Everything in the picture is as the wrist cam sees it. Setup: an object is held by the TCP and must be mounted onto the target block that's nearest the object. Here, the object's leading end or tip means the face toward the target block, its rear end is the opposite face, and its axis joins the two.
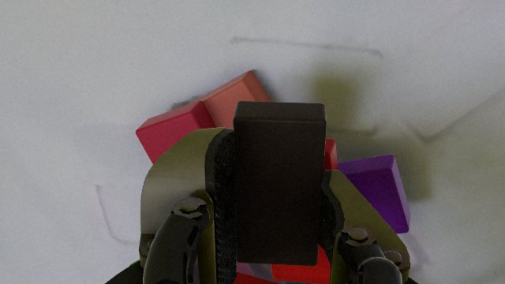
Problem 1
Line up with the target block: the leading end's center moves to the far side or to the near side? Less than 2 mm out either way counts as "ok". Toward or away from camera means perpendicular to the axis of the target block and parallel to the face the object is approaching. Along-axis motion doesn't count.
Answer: Far side
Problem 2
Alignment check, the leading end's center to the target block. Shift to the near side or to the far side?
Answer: Far side
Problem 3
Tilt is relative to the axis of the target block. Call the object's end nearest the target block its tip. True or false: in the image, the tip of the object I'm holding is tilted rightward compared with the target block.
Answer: False
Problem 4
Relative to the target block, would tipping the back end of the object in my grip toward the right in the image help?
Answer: No
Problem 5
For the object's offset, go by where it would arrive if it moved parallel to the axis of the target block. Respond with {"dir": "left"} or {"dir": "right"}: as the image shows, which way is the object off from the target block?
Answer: {"dir": "left"}
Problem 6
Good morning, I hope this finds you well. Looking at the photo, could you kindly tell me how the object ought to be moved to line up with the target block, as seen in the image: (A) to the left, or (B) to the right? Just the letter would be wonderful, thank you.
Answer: B
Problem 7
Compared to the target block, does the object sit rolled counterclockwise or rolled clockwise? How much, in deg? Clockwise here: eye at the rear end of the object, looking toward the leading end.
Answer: 9 degrees clockwise
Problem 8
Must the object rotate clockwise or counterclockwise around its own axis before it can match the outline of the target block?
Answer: Counterclockwise
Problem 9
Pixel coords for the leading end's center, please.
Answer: (279, 176)
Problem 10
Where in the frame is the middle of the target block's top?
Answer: (298, 222)
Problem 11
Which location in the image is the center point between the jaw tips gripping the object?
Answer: (279, 179)
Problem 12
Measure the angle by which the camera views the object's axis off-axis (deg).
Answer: 33
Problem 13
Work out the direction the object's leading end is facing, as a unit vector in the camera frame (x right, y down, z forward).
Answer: [0.07, -0.50, 0.86]
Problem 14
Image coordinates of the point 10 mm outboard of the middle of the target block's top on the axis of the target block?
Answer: (292, 238)
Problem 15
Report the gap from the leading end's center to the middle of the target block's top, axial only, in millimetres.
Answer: 8
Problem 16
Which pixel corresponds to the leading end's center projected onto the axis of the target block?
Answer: (294, 234)
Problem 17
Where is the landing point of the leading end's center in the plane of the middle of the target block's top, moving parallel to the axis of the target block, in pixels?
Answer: (284, 166)
